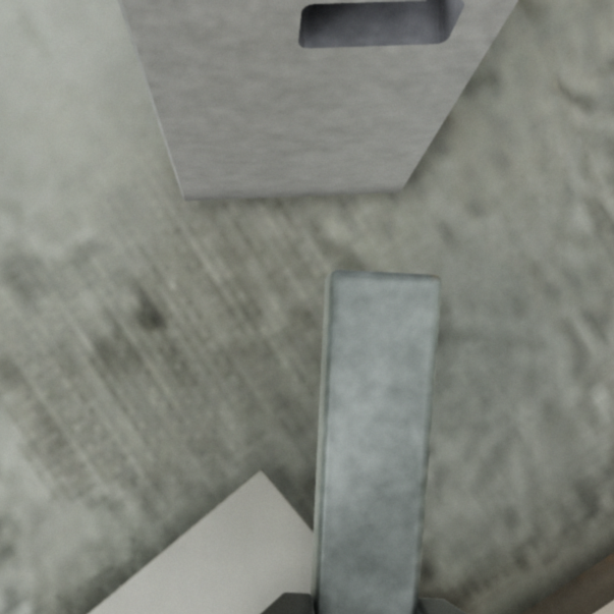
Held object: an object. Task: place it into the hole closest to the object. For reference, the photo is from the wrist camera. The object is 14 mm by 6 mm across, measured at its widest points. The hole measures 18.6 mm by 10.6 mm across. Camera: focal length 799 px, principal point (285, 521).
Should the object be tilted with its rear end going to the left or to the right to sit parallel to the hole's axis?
right

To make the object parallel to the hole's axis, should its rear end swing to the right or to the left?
right

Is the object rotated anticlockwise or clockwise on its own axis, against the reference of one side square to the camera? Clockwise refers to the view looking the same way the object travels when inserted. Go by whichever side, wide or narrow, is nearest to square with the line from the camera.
clockwise

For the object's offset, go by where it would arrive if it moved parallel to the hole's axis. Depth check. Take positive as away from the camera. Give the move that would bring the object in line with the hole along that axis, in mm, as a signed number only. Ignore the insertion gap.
-2

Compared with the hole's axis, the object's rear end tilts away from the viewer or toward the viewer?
away

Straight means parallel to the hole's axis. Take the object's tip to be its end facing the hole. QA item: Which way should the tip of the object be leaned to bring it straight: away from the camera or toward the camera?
The tip should be leaned 4° away from the camera.

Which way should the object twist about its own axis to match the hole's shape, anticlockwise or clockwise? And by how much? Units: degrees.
anticlockwise, 4°

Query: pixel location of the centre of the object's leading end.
(383, 273)

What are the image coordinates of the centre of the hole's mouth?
(378, 25)

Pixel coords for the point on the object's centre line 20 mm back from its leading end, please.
(373, 434)

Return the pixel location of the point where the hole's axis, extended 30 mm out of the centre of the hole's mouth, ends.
(386, 286)

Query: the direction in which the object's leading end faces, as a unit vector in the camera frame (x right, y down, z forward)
[0.04, -0.98, -0.19]
